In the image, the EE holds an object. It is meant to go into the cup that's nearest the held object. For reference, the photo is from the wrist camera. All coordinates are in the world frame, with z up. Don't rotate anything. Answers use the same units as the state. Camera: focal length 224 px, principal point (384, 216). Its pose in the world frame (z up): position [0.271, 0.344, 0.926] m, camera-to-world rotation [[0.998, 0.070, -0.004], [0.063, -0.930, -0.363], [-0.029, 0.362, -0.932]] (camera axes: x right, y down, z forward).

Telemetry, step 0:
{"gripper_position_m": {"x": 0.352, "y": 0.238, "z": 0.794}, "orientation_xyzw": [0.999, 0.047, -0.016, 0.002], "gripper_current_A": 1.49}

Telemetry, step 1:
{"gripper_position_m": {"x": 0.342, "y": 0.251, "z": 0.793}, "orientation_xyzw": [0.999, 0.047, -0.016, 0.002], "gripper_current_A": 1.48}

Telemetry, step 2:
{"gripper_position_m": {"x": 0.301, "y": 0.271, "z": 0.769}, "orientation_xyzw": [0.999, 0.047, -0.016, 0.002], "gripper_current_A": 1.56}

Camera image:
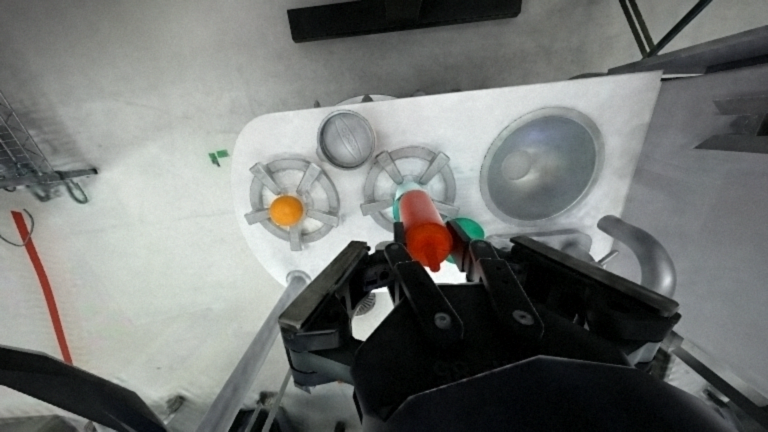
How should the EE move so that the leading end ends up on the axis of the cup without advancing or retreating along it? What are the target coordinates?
{"x": 0.303, "y": 0.259, "z": 0.769}
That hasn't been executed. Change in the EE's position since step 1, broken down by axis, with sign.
{"x": -0.041, "y": 0.020, "z": -0.024}
